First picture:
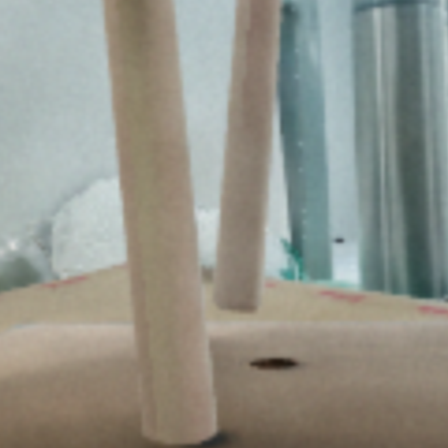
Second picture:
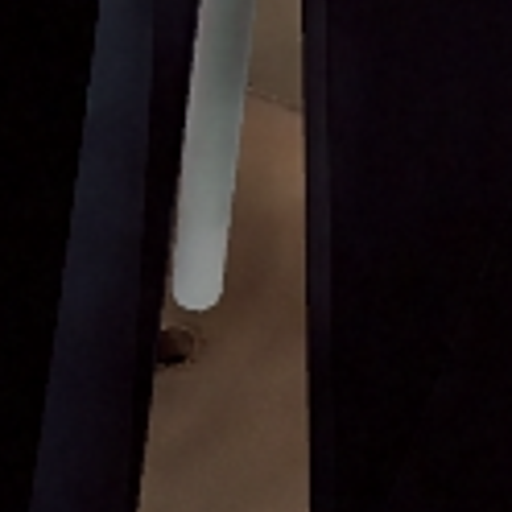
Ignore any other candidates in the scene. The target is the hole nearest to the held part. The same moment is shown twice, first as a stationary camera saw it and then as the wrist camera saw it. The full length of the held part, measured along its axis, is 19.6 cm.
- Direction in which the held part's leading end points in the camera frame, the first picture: [-0.08, 0.97, -0.24]
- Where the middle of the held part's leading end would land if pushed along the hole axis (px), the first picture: [238, 361]
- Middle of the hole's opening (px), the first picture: [273, 363]
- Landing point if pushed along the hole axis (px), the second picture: [200, 325]
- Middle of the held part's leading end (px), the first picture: [236, 310]
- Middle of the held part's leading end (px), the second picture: [196, 292]
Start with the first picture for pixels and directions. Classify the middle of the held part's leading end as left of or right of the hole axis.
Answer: Left
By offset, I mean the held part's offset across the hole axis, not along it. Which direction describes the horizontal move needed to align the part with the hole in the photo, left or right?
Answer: Right
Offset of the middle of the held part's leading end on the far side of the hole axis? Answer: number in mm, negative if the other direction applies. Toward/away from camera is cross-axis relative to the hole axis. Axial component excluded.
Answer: 1.6
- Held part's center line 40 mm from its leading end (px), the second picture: [223, 21]
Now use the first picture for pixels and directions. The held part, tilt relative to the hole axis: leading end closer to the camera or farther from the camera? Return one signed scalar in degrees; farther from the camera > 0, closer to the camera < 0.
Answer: -12
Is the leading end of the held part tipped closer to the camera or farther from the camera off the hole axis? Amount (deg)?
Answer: Closer, 12 degrees
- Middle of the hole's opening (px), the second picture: [171, 346]
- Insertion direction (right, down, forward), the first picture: [0.03, 1.00, -0.03]
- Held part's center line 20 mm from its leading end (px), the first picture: [251, 108]
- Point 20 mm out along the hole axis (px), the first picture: [265, 146]
